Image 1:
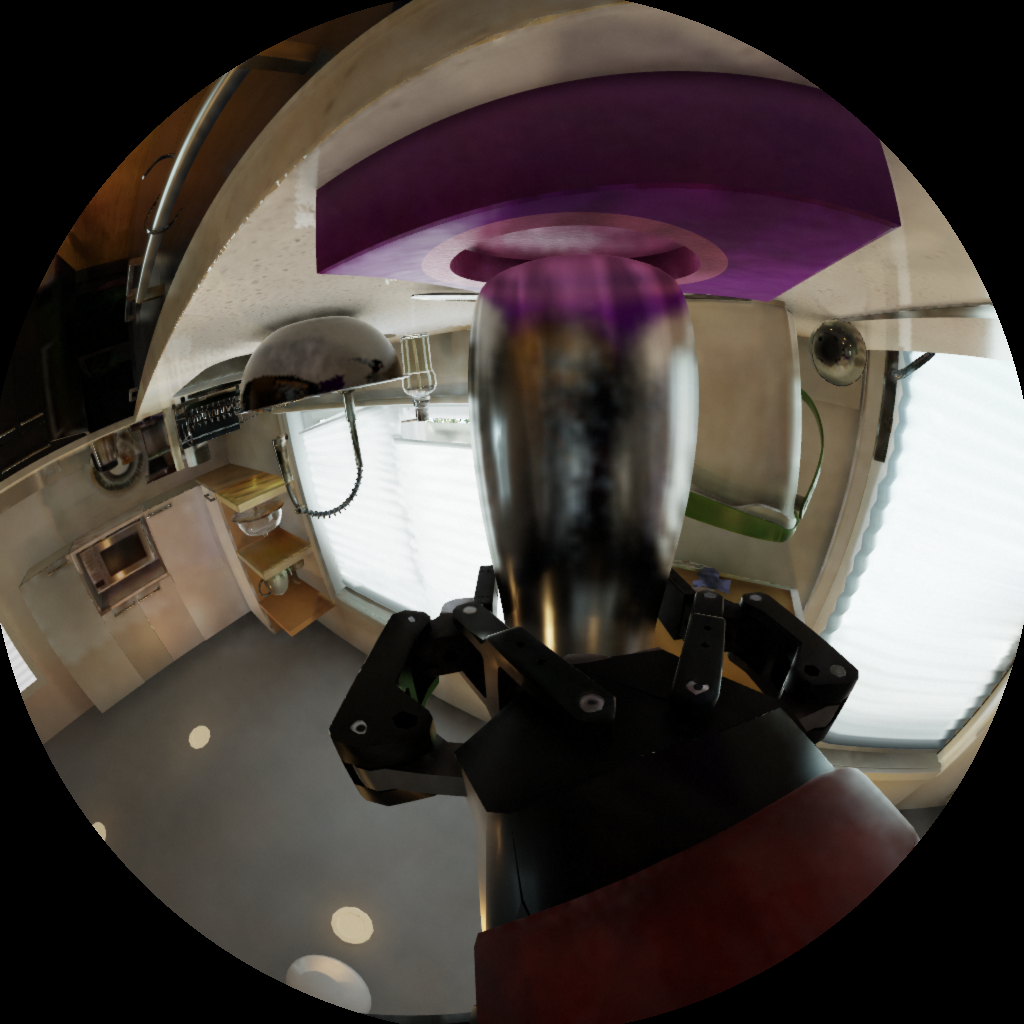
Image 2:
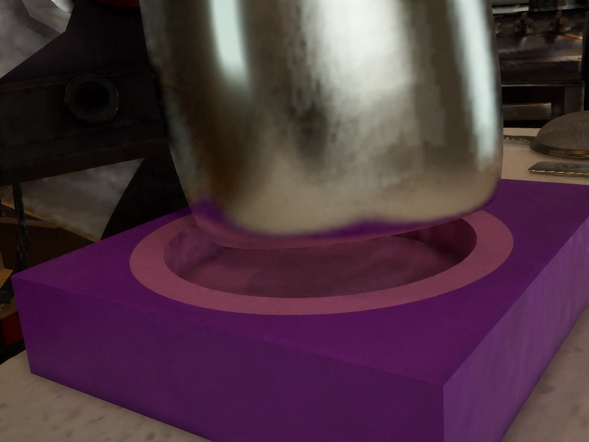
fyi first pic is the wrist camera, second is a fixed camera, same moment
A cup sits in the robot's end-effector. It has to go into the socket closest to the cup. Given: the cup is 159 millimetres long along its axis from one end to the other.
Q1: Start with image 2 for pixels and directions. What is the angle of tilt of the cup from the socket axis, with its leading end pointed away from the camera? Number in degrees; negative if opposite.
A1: -8
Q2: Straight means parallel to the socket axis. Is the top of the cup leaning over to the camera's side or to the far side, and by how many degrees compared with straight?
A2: To the far side, 8 degrees.
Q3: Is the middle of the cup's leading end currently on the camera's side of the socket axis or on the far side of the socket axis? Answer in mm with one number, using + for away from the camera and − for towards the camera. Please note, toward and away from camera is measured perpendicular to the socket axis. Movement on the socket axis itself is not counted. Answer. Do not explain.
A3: -8.6
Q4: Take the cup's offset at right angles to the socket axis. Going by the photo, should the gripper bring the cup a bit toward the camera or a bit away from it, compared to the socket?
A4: A bit away from the camera, 8.6 mm.
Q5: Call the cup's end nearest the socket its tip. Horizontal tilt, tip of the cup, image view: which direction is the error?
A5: Right
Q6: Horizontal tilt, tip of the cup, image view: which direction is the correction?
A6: Left
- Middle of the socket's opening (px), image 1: [576, 265]
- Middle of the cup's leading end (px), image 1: [580, 292]
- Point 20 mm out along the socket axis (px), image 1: [579, 318]
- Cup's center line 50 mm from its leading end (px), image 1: [587, 418]
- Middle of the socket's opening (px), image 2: [317, 237]
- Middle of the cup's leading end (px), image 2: [348, 216]
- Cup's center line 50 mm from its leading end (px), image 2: [320, 27]
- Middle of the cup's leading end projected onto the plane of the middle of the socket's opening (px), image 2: [349, 245]
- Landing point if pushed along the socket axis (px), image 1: [579, 272]
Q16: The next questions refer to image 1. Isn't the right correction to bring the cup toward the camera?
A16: Yes
